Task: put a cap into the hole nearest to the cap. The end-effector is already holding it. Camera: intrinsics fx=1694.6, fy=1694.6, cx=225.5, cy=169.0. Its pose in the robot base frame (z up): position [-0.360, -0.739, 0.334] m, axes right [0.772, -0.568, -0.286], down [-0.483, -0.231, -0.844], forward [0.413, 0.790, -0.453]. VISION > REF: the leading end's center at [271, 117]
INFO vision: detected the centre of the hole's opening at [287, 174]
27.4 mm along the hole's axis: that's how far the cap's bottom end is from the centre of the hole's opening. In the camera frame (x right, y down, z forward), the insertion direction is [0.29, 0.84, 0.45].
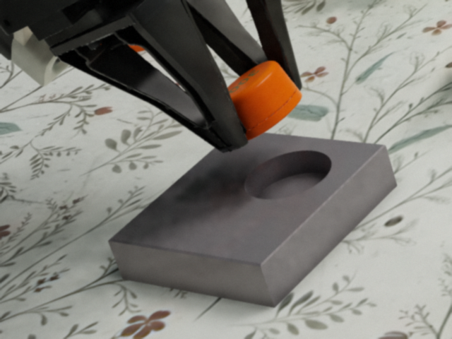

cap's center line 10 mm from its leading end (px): [256, 97]
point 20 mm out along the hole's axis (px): [274, 131]
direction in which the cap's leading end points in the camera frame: [0.59, 0.77, 0.24]
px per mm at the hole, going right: 2.5
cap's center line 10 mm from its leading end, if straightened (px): [264, 95]
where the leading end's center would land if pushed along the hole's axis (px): [289, 176]
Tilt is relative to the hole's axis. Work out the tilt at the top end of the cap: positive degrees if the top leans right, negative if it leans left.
-19°
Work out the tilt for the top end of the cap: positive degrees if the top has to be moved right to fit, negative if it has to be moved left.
+19°
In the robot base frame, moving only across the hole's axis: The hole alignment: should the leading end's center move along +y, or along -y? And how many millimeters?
2 mm +y
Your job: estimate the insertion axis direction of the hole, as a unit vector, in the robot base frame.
[0.00, 0.00, -1.00]
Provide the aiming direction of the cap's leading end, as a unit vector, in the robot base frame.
[0.18, -0.33, -0.93]
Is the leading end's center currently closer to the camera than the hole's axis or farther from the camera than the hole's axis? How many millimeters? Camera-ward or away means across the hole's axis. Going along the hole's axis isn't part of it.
2 mm closer
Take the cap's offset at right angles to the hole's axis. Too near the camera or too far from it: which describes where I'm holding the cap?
Too near the camera.
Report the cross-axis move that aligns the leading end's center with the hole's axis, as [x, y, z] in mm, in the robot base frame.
[0.5, 2.1, 0.0]
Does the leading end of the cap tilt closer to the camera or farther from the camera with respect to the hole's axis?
closer
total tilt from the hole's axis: 22°
